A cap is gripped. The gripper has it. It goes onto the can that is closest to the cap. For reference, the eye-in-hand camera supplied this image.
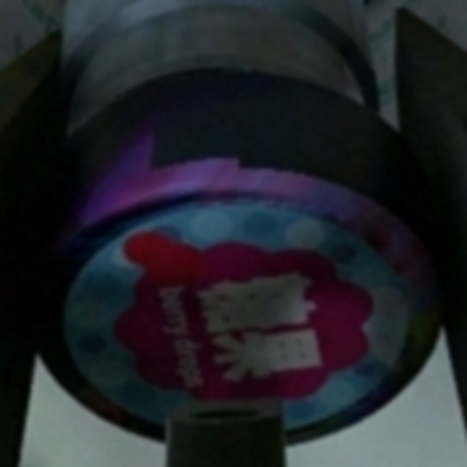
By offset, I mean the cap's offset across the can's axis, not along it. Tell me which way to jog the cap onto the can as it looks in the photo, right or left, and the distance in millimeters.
Left, 1.9 millimeters
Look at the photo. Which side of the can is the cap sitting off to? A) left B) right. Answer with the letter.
B
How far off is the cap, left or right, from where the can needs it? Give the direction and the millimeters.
1.9 mm right
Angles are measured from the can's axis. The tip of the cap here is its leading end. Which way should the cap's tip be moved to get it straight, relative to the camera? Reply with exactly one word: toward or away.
away
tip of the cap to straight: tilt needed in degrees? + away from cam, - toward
+2°
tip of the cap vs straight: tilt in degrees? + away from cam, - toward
-2°
